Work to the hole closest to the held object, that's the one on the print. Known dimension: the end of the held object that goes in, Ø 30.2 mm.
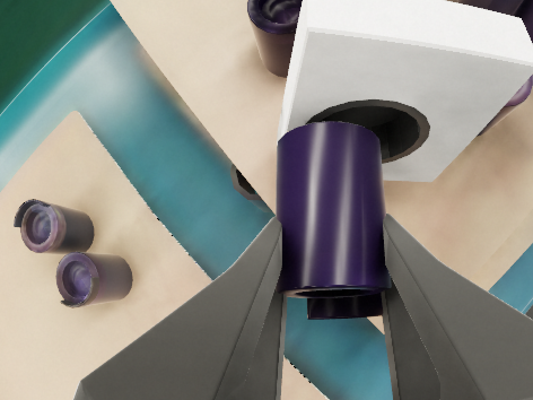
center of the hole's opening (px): (365, 137)
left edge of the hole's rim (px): (309, 141)
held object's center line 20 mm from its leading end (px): (330, 210)
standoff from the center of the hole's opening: 3.8 mm
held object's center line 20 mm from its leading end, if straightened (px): (331, 208)
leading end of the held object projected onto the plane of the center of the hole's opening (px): (327, 134)

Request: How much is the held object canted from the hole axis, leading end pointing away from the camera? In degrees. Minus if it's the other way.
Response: -3

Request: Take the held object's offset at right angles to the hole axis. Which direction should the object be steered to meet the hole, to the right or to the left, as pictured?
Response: It should be steered to the right.

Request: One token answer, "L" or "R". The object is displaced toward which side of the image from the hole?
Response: L

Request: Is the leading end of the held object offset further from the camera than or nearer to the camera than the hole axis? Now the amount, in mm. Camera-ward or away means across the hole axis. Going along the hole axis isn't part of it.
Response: 3.6 mm nearer

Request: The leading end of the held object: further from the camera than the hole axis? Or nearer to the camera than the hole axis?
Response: nearer
